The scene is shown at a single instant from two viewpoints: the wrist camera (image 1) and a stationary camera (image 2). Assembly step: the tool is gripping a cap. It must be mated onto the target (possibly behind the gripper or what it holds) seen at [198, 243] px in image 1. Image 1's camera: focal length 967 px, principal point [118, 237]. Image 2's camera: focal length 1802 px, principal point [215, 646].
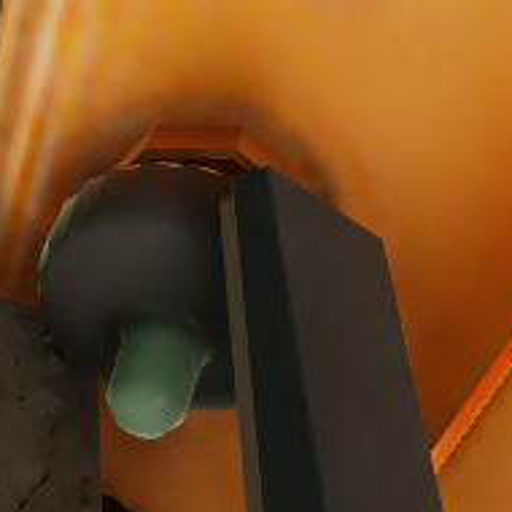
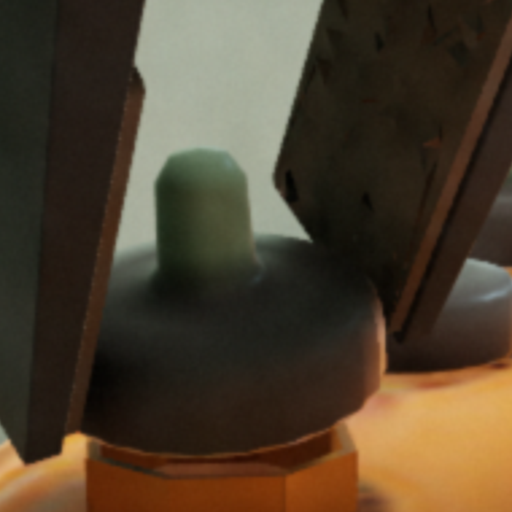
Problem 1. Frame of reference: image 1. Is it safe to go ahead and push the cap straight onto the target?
No. Tilt the cap's back end 11.4° towards the camera, pivoting on its leading end. Then push it straight on.
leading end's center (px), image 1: [188, 267]
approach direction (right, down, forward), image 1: [0.23, -0.53, 0.82]
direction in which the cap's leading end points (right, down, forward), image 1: [0.27, -0.67, 0.69]
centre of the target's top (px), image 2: [218, 438]
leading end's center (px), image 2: [215, 382]
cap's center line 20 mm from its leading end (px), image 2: [201, 199]
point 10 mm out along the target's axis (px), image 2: [217, 345]
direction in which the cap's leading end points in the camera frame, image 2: [0.07, 0.83, 0.55]
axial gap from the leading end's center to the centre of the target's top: 6.1 mm
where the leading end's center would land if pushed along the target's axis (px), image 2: [215, 437]
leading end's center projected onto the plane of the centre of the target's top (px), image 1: [195, 242]
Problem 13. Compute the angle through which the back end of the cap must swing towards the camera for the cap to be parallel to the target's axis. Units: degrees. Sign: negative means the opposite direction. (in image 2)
-11.0
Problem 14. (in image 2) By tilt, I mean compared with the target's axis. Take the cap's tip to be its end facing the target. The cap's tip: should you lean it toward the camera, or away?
toward
